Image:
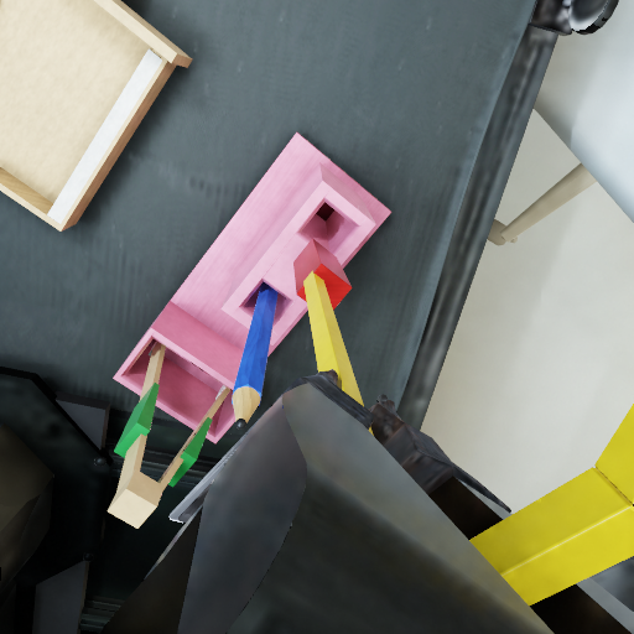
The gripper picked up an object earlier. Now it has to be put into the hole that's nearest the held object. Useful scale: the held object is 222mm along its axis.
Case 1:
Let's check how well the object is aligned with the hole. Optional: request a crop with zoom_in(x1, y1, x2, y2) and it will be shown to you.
zoom_in(210, 150, 380, 320)
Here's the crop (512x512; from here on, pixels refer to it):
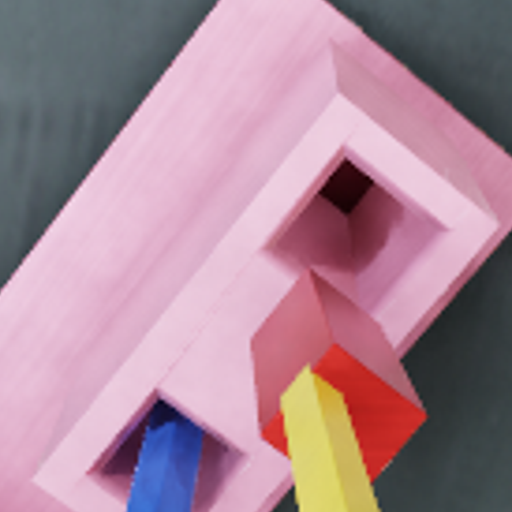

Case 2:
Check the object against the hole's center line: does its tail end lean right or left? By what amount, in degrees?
3° right

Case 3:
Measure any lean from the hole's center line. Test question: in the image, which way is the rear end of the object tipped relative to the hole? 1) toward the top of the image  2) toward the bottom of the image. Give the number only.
1

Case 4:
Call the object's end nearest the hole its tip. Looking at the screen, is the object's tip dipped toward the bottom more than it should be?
Yes

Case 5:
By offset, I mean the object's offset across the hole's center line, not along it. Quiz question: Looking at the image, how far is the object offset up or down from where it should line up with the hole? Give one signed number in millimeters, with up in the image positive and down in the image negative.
-11.6 mm

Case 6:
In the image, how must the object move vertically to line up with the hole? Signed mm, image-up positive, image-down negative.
+11.6 mm

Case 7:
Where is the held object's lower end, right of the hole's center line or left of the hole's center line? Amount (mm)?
6.4 mm left

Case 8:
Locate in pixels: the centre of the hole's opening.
(353, 241)

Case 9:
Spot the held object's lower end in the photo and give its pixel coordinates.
(315, 332)

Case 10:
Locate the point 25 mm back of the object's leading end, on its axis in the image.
(325, 365)

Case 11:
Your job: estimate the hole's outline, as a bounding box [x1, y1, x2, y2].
[259, 146, 448, 333]

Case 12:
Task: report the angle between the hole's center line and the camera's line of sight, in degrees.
13

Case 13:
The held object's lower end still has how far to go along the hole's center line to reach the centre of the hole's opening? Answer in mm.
Unclear when looking along the axis: roughly 1 to 29 mm. A look from the side would help.

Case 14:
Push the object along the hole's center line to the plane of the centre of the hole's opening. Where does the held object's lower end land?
(314, 311)

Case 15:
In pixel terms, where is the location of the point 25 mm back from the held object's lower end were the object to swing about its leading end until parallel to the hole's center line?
(316, 379)
